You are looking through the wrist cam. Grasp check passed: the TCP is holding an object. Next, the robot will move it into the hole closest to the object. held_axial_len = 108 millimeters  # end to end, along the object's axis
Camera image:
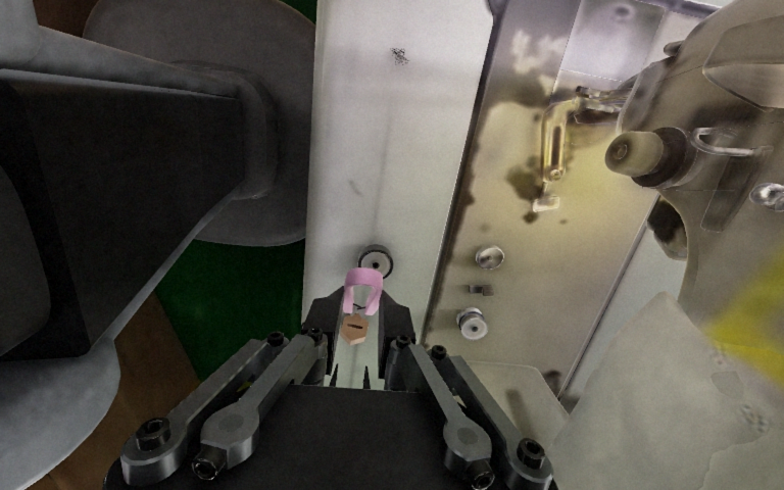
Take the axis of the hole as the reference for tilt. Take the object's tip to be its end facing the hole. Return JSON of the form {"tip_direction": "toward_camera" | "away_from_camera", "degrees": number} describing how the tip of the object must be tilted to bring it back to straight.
{"tip_direction": "toward_camera", "degrees": 11.0}

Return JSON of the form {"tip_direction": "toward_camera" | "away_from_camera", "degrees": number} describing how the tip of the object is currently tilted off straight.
{"tip_direction": "away_from_camera", "degrees": 11.0}

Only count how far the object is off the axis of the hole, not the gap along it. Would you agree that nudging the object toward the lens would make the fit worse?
Yes

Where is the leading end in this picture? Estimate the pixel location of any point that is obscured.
(357, 316)

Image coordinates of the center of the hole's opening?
(355, 326)

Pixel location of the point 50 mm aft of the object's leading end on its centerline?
(360, 302)

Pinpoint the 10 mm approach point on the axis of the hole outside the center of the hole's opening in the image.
(355, 322)

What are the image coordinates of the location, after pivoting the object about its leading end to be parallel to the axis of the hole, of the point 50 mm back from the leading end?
(363, 289)

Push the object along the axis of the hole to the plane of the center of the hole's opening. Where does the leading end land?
(354, 330)
